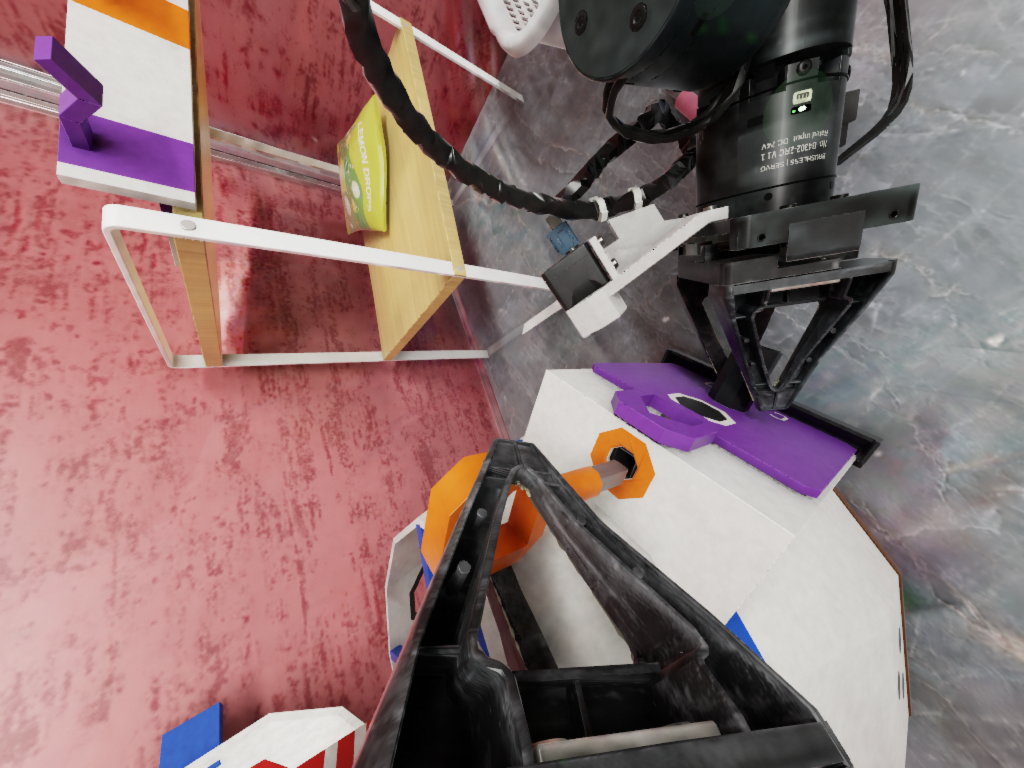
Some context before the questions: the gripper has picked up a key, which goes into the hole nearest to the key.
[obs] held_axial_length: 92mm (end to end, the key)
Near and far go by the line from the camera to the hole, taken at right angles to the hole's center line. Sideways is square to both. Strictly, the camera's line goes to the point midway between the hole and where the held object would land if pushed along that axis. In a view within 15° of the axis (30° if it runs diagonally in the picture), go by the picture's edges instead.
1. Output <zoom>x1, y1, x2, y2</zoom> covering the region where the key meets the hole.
<zoom>580, 430, 680, 530</zoom>
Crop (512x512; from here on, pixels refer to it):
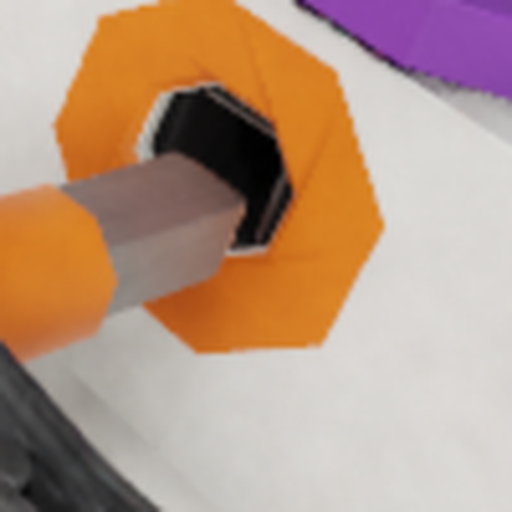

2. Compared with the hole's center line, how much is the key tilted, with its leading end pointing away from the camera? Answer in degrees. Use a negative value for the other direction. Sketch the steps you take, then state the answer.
Leading end at [213, 206]
20 mm back along its center line: [68, 256]
If it were straight, that would be at [72, 256]
The difference has a component of 2.8 px away from the camera
At about 9.33 px/mm, that's 2.8 / 9.33 = 0.3 mm
Its tail end leans asin(0.3 / 20) = 1° that way, so its leading end points toward the camera
Answer: -1

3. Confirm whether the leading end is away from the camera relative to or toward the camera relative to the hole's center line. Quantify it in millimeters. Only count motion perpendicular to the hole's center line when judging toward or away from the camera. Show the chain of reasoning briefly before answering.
Leading end at [213, 206], hole at [205, 172]
Gap along the axis ≈ 4.5 mm
Pushed straight in, it lands at [241, 196]
Its miss has a component of 23.7 px toward the camera
Scale that way ≈ 9.1 px/mm
Offset = 23.7 / 9.1 = 2.6 mm
Answer: Toward, 2.6 mm

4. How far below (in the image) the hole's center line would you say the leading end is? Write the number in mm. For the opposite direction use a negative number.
3.0
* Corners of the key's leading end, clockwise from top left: [194, 153], [257, 197], [231, 261], [170, 215]
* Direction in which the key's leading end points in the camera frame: [0.79, -0.05, 0.62]
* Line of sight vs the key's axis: 37 degrees
